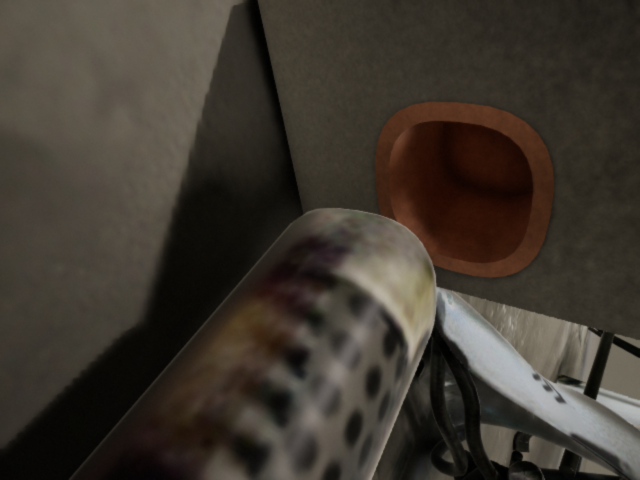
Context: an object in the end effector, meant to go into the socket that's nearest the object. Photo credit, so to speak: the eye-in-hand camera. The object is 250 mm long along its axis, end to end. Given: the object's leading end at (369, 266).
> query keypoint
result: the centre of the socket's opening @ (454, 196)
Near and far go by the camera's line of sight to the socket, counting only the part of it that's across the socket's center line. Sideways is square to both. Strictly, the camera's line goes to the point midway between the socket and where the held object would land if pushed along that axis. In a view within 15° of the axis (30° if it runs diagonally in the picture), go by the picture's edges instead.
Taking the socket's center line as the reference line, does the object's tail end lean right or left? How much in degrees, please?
Right, 6°
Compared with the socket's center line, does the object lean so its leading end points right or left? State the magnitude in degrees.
Left, 6°
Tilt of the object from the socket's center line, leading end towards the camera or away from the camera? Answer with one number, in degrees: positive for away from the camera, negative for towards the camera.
0
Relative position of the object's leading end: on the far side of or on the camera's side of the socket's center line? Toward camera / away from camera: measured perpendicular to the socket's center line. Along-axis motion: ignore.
Far side
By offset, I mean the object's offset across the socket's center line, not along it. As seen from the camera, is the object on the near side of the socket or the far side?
far
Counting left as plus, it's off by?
4.8 mm
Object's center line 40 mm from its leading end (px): (259, 440)
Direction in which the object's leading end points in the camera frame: [0.47, -0.60, 0.65]
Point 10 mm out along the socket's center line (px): (438, 216)
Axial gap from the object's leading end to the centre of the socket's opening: 33.2 mm
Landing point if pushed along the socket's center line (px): (433, 191)
